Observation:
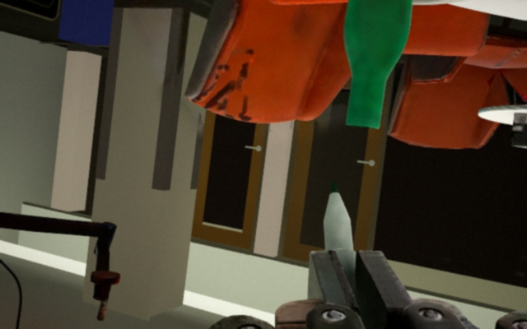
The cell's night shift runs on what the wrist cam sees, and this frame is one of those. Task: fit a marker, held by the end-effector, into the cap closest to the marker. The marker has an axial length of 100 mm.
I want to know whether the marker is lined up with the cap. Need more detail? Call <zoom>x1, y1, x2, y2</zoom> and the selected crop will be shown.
<zoom>220, 100, 420, 300</zoom>
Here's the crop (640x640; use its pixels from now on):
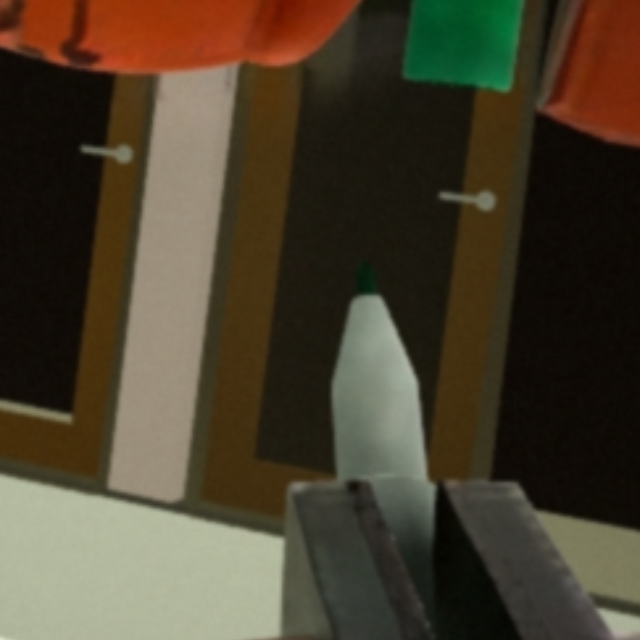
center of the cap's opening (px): (456, 84)
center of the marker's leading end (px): (363, 254)
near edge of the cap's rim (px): (457, 82)
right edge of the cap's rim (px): (503, 90)
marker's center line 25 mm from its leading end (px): (383, 493)
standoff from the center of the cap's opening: 18.1 mm
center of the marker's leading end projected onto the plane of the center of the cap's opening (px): (388, 75)
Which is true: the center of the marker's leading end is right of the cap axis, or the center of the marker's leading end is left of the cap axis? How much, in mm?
left, 6.8 mm
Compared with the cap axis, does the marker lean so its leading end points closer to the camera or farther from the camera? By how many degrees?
farther, 28.3 degrees
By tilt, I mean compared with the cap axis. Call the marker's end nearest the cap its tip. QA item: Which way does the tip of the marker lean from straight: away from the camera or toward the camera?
The tip leans 28.3° away from the camera.
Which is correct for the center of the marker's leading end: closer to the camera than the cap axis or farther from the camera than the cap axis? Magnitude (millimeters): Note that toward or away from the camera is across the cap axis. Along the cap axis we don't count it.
Hard to tell from this view: somewhere between 13.0 mm closer and 14.0 mm farther. I'd look again from closer, or from another side.
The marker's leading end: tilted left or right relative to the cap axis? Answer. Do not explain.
left
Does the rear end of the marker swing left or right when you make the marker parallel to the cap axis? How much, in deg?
left, 11.9 degrees
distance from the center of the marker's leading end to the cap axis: 6.8 mm
